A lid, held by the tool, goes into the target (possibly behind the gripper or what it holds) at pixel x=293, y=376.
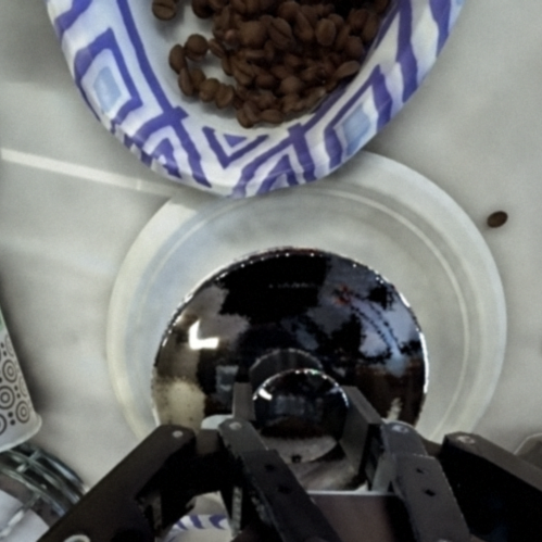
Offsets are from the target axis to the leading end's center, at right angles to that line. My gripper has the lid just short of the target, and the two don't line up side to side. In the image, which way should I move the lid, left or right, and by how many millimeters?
Right, 4.8 mm

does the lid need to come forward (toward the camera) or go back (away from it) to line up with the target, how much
back, 9.2 mm

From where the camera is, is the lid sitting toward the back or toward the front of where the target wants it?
front

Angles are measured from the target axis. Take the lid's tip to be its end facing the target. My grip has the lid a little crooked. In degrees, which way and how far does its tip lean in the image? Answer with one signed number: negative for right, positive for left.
9°

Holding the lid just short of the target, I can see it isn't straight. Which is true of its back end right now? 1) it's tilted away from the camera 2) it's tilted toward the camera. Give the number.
2

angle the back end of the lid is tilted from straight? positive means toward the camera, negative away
+5°

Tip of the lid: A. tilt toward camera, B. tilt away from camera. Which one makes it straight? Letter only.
A
